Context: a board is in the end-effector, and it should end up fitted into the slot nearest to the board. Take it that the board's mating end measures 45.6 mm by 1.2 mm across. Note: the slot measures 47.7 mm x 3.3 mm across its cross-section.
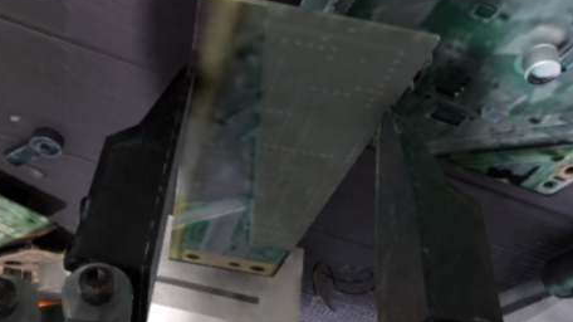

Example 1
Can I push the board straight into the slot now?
Not yet. Tilt the board's rear end 8.6° right and 6.2° toward the top of the picture, pivoting on its leading end. Move the board 1.9 mm left and 4.6 mm toward the bottom of the picture. Then push it straight in.
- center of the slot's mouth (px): (208, 289)
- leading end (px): (221, 267)
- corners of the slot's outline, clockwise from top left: (156, 274), (259, 298), (258, 304), (155, 281)
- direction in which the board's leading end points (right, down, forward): [-0.11, 0.33, 0.94]
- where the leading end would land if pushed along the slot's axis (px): (212, 280)
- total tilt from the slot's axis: 10.7°
